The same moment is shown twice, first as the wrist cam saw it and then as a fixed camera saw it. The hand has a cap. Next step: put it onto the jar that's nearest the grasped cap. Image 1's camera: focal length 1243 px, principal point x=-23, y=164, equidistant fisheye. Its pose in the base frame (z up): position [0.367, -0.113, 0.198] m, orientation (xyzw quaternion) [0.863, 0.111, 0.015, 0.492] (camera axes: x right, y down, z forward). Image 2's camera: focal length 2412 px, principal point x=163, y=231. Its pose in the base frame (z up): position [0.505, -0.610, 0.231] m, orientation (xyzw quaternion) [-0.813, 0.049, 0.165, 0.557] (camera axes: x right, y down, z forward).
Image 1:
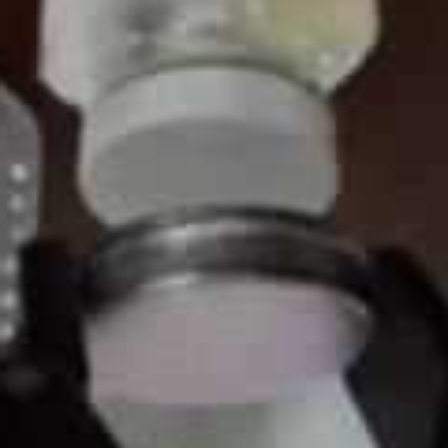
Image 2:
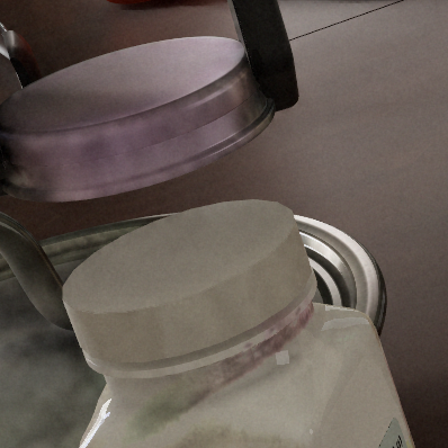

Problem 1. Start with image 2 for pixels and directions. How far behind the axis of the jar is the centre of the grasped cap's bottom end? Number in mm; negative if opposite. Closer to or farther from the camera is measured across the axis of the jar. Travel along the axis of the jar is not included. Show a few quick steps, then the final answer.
Image 2: leading end at x=138, y=147, jar at x=177, y=254
Image 1: leading end at x=214, y=281, jar at x=209, y=189
Let g be the gap along the axis, d the offset away from image 2's camera, and s the offset to the right in image 2
s ≈ -0.1 mm
In image 2 it looks 17.8 mm out along the axis: 0.94 g + 0.34 d = 17.8
In image 1 it looks 12.8 mm out along the axis: 0.86 g - 0.5 d + 0.08 s = 12.8
Solving: g = 17.4 mm, d = 4.3 mm
So: 4.3
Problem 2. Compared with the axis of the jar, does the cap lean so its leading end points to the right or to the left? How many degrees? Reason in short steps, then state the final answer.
Leading end at x=138, y=147
10 mm back along its center line: x=120, y=87
If it were straight, that would be at x=117, y=89
The difference has a component of 3.5 px to the right
At about 6.46 px/mm, that's 3.5 / 6.46 = 0.5 mm
Its rear end leans asin(0.5 / 10) = 3° that way, so its leading end points to the left
So: Left, 3°
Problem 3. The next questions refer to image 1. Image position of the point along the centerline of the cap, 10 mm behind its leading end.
x=218, y=347
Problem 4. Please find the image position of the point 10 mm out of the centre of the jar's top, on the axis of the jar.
x=210, y=248
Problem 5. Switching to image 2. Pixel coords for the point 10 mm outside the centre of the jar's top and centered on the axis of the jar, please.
x=157, y=197
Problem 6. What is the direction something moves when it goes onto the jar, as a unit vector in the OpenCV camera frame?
[0.32, 0.89, 0.33]
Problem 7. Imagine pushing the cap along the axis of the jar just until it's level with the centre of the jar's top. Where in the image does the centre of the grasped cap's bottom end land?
x=173, y=245
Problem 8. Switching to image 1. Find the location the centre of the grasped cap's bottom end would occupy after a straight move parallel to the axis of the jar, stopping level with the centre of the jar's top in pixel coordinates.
x=212, y=174
